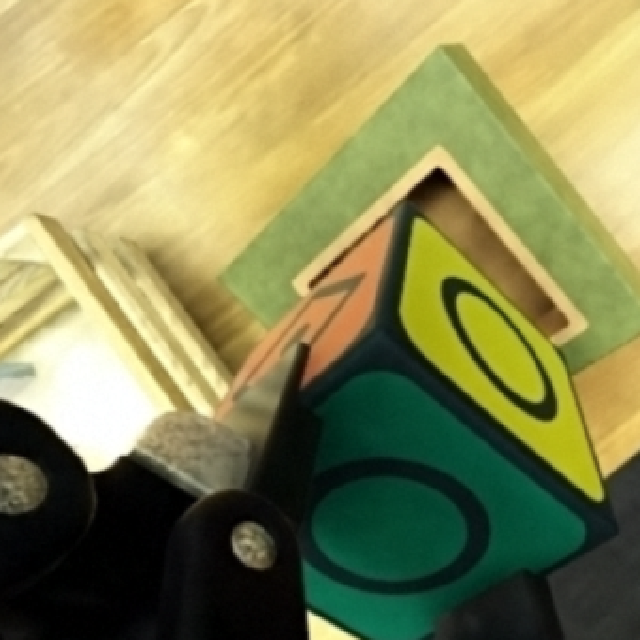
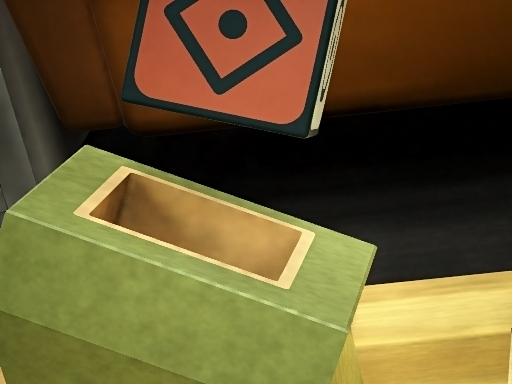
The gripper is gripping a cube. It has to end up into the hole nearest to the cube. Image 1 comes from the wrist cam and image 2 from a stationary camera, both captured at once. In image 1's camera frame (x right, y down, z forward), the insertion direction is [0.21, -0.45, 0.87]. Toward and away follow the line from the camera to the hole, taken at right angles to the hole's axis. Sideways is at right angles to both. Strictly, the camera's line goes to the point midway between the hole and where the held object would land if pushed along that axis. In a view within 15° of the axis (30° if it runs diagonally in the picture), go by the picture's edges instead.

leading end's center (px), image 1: x=410, y=350
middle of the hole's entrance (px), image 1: x=433, y=304
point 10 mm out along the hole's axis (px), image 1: x=424, y=318
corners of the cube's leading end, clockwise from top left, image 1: x=251, y=346, x=406, y=195, x=566, y=354, x=412, y=467
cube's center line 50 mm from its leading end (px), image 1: x=392, y=511
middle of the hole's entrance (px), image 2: x=200, y=223
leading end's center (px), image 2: x=222, y=119
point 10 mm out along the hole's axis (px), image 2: x=210, y=192
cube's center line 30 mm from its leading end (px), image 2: x=243, y=17
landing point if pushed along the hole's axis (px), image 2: x=190, y=220
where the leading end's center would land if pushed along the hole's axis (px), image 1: x=441, y=298
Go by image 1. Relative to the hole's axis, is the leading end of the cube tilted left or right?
left
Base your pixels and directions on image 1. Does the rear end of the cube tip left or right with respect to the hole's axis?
right
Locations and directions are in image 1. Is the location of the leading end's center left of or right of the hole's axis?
right
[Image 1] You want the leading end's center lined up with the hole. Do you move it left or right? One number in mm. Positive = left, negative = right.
1
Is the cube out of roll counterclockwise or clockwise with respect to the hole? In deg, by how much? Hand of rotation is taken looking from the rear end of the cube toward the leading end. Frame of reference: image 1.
counterclockwise, 1 deg
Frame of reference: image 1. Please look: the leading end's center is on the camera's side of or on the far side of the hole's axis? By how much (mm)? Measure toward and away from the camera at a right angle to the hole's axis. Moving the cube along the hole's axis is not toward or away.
camera's side, 3 mm
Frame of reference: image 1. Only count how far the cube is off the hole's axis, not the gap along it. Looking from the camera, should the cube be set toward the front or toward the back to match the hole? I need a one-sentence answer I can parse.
It should be set toward the back.
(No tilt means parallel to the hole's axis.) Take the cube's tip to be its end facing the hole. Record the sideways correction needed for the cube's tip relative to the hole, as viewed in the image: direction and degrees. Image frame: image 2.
Left, 7°
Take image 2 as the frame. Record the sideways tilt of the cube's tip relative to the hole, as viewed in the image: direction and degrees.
Right, 7°
